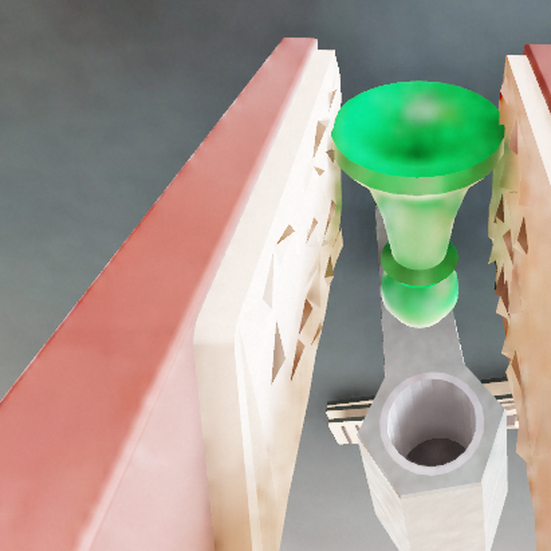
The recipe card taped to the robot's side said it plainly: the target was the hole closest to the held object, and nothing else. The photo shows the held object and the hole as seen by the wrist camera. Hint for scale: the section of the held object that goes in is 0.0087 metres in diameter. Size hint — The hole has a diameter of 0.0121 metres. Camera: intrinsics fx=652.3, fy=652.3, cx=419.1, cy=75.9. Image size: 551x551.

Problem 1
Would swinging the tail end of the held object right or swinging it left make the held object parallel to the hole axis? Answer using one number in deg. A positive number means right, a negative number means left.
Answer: -4
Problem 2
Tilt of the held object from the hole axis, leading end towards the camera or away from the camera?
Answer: Towards
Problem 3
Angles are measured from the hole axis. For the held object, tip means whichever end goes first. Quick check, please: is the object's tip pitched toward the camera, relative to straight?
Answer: Yes
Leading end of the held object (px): (419, 312)
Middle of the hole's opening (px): (431, 420)
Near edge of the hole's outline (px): (437, 466)
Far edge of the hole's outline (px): (426, 379)
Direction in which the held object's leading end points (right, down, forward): [0.01, 0.87, 0.48]
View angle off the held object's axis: 41 degrees
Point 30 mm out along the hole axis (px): (413, 270)
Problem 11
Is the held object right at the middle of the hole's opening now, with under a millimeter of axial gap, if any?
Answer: No
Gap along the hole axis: 22.8 mm
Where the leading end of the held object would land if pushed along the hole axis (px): (433, 420)
